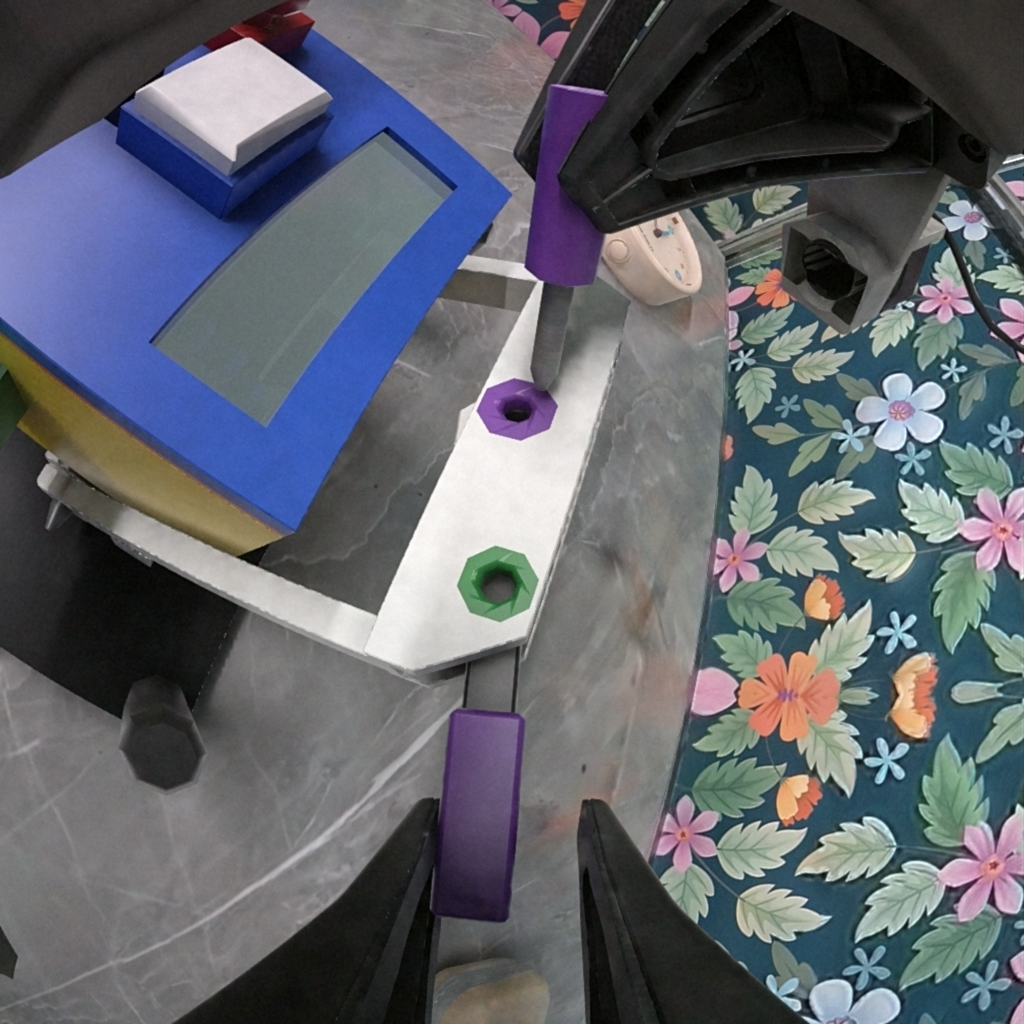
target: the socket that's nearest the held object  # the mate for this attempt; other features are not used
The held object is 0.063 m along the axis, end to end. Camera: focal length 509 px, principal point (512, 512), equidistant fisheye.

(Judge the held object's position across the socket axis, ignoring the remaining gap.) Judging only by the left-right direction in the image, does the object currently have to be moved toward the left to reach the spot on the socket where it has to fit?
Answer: Yes
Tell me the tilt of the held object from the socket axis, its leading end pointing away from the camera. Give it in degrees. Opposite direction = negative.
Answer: -11
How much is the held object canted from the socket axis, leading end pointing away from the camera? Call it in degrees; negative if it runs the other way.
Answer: -11
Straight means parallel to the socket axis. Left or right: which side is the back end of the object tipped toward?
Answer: Right
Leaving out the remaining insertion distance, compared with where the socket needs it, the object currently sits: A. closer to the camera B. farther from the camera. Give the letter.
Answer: B
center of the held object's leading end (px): (540, 388)
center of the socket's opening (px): (517, 407)
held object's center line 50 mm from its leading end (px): (580, 161)
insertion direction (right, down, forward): [0.02, 0.47, 0.88]
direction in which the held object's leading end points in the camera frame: [-0.10, 0.62, 0.77]
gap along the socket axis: 4 mm
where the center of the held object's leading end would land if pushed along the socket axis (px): (540, 400)
